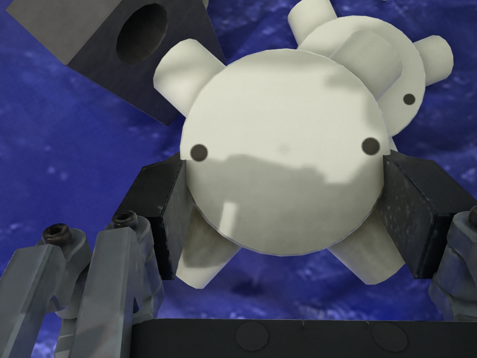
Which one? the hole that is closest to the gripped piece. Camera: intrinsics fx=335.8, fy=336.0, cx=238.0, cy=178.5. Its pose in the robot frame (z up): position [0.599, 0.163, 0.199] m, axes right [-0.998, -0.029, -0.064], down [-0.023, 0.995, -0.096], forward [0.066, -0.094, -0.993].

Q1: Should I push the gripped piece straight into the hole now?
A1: No. Move the gripped piece 7 mm towards the camera. Then guide it straight in.
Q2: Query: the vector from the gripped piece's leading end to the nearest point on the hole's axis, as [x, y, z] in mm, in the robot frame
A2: [0.6, 0.7, 7.4]
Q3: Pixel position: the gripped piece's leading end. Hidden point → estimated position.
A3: (175, 65)
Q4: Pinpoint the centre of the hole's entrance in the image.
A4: (143, 35)
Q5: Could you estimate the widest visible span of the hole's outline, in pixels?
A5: 70
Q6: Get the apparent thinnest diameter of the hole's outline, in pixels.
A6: 41
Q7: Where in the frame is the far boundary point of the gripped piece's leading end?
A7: (185, 73)
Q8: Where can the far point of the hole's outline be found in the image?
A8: (157, 48)
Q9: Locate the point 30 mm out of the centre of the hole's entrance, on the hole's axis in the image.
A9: (201, 86)
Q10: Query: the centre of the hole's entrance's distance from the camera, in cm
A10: 14.1 cm
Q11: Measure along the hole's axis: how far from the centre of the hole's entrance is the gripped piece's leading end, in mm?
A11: 13 mm
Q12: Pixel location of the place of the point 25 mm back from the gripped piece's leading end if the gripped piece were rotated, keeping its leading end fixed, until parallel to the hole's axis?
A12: (222, 106)
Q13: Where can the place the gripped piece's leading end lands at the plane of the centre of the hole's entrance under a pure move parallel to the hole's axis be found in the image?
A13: (151, 43)
